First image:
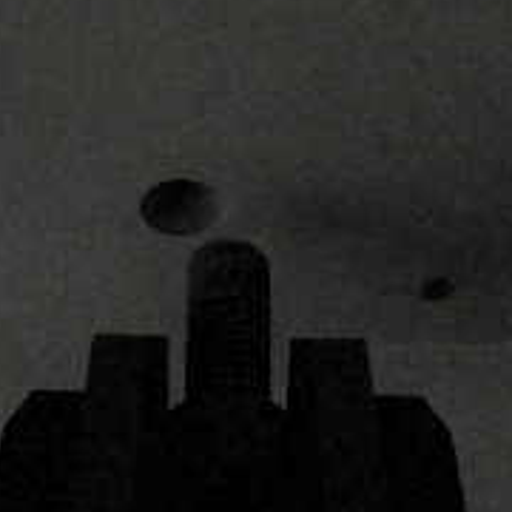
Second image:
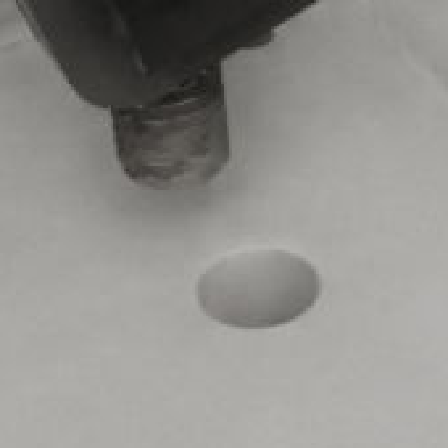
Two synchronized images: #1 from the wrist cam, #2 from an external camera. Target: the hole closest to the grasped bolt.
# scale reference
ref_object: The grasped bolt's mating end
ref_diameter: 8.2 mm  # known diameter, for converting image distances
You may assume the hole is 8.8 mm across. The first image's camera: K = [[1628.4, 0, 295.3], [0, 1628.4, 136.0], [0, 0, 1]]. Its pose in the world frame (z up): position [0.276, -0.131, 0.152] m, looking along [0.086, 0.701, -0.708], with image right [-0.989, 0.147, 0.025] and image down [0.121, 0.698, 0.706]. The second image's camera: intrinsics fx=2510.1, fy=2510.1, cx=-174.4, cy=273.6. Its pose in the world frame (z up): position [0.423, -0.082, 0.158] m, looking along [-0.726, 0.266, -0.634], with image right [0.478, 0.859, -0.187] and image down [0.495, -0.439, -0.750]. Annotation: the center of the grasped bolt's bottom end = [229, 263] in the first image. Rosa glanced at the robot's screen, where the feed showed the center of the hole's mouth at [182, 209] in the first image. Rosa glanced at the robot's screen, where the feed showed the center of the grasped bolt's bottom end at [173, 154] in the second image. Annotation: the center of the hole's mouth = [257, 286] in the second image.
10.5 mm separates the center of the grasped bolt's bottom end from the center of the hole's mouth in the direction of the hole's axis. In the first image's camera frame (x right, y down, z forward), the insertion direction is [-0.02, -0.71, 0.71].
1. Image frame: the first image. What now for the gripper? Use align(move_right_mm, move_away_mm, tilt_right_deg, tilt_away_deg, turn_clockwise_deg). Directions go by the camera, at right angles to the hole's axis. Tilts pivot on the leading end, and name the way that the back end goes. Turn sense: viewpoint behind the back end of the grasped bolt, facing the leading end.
align(-5.0, 3.4, 0, 0, 0)
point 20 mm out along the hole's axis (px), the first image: [177, 359]
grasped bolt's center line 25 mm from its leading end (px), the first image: [226, 474]
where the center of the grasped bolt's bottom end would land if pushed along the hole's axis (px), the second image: [187, 263]
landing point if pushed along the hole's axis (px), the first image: [229, 188]

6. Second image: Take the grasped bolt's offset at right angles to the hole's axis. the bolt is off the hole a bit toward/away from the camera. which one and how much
away, 3.5 mm

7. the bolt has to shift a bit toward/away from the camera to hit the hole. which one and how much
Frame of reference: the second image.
toward, 3.5 mm
